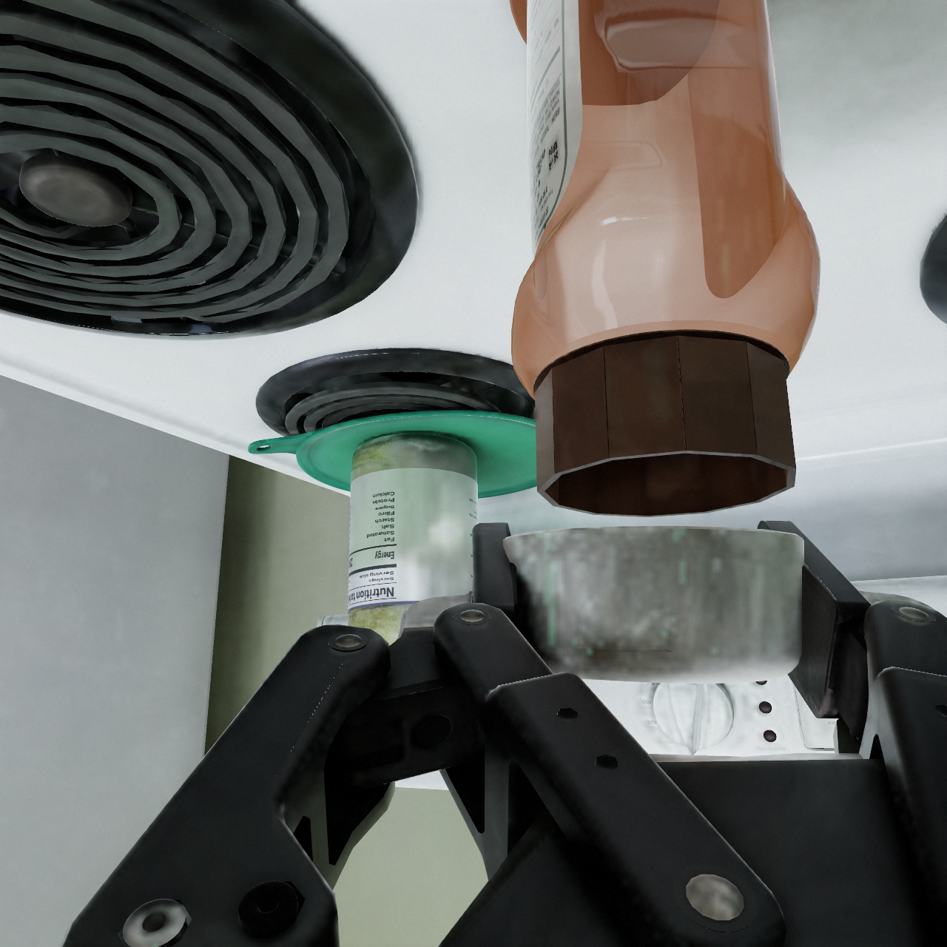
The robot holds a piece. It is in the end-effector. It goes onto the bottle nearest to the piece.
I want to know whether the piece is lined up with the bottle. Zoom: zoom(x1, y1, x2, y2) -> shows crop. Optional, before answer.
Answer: zoom(420, 280, 890, 750)
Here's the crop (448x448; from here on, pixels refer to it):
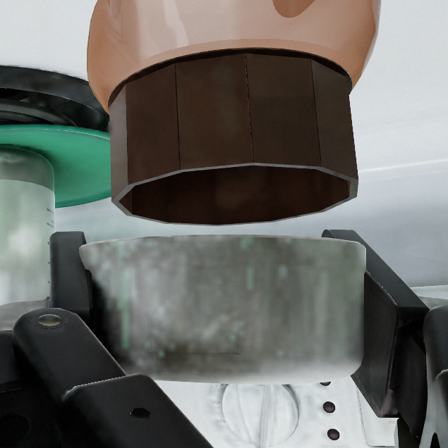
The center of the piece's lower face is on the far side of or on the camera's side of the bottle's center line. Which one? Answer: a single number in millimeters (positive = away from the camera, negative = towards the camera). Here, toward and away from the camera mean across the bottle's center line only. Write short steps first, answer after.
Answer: Leading end at (216, 247), bottle at (232, 199)
Gap along the axis ≈ 9.5 mm
Pushed straight on, it lands at (214, 201)
Its miss has a component of 0.1 px away from the camera
Scale that way ≈ 1.26 px/mm
Offset = 0.1 / 1.26 = 0.1 mm
=> 0.1
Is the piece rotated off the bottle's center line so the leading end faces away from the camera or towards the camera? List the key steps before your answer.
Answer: If it were straight, the piece would be seen about 79° from end-on
It's seen about 85° from end-on
Its rear end leans 85 - 79 = 6° away from the camera, so its leading end points towards the camera
=> Towards
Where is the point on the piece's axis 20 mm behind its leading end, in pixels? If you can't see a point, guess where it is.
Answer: (219, 351)
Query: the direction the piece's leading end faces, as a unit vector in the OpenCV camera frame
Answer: [0.01, -0.99, 0.16]
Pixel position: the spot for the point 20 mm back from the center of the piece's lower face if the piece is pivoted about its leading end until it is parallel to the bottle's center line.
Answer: (222, 351)
